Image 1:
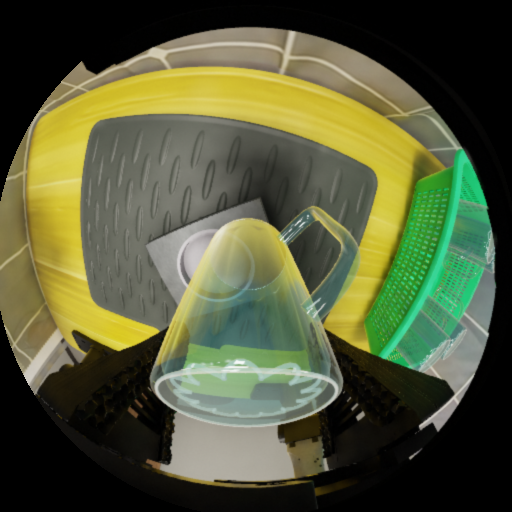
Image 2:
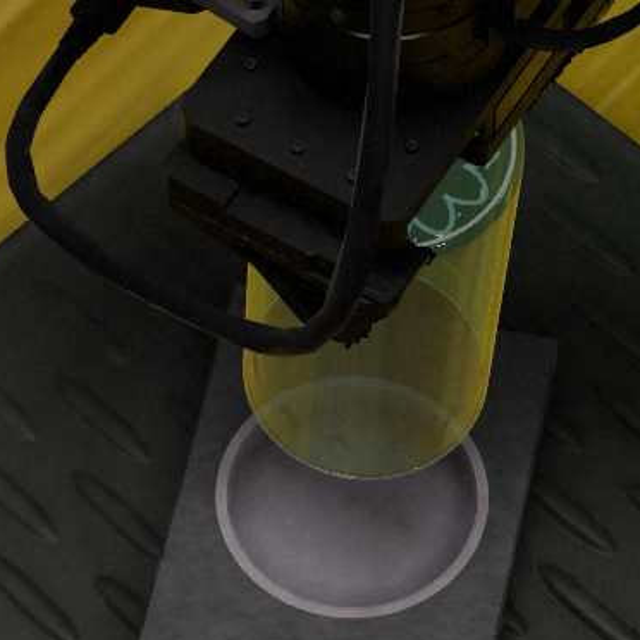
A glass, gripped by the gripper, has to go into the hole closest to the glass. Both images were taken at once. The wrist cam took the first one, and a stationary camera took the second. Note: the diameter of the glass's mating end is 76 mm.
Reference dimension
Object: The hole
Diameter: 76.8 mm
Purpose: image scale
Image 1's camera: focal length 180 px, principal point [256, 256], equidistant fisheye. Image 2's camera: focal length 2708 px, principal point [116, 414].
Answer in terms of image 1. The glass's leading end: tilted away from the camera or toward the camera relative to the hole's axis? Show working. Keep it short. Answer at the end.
If it were straight, the glass would be seen about 21° from end-on
It's seen about 25° from end-on
Its back end leans 25 - 21 = 4° away from the camera, so its leading end points toward the camera
Final answer: Toward
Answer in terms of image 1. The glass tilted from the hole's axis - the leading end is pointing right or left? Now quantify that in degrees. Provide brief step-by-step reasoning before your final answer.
Leading end at [248, 257]
50 mm back along its center line: [247, 287]
If it were straight, that would be at [249, 283]
The difference has a component of 0.6 px left
At about 1.42 px/mm, that's 0.6 / 1.42 = 0.4 mm
Its back end leans asin(0.4 / 50) = 0° that way
Final answer: 0°
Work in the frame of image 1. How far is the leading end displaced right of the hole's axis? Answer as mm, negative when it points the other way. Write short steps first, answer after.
Leading end at [248, 257], hole at [214, 268]
Gap along the axis ≈ 10.4 mm
Pushed straight in, it lands at [247, 253]
Its miss has a component of 29.7 px right
Scale that way ≈ 0.98 px/mm
Offset = 29.7 / 0.98 = 30.3 mm
Final answer: 30.3
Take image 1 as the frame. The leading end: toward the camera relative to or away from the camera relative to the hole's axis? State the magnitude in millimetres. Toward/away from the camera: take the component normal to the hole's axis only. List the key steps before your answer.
Image 1: leading end at [248, 257], hole at [214, 268]
Image 2: leading end at [365, 369], hole at [351, 494]
Let g be the gap along the axis, d the offset away from image 1's camera, and s the offset to the right in image 1
s ≈ 30.3 mm
In image 1 it looks -20.9 mm out along the axis: 0.44 g + 0.88 d - 0.16 s = -20.9
In image 2 it looks 38.5 mm out along the axis: 0.46 g - 0.61 d + 0.64 s = 38.5
Solving: g = 10.4 mm, d = -23.5 mm
Final answer: Toward, 23.5 mm
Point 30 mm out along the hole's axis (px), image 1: [209, 282]
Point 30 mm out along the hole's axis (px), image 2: [351, 447]
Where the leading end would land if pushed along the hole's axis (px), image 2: [365, 386]
